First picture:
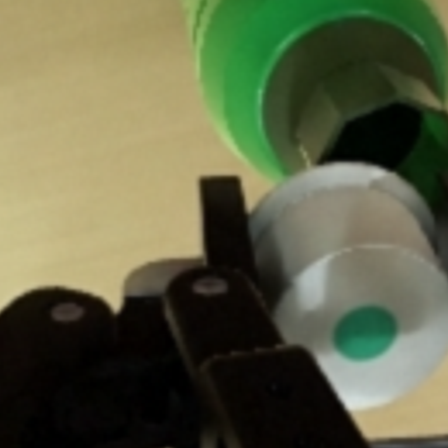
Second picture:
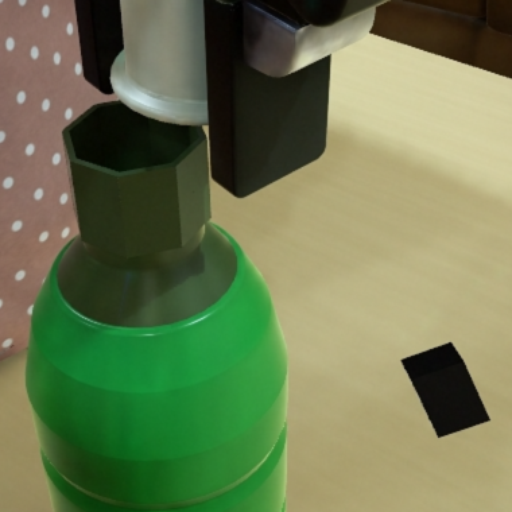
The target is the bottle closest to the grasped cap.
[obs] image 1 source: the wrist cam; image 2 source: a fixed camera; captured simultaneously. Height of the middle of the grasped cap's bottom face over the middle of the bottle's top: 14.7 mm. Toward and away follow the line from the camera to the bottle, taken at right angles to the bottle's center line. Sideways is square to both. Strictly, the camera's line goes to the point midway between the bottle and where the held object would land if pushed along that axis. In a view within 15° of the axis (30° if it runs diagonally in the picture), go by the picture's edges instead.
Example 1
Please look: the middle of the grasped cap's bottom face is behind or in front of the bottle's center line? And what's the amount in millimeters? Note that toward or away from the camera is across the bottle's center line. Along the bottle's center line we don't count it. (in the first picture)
2.1 mm behind

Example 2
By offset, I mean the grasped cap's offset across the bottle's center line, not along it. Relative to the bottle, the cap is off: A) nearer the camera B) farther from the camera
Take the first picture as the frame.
B

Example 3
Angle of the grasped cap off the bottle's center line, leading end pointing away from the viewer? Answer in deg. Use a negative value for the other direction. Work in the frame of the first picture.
-0.9
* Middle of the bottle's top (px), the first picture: x=391, y=170
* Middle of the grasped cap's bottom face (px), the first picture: x=335, y=257
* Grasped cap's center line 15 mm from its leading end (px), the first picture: x=354, y=304
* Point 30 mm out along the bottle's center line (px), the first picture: x=439, y=247
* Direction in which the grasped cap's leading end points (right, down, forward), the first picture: [-0.06, -0.38, 0.92]
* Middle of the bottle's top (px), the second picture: x=134, y=133
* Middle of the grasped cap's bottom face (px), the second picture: x=208, y=76
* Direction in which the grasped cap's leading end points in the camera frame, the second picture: [0.04, 0.75, 0.66]
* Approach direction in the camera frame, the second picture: [0.05, 0.74, 0.67]
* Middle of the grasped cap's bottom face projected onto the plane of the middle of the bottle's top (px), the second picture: x=211, y=143
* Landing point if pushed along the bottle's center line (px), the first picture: x=319, y=219
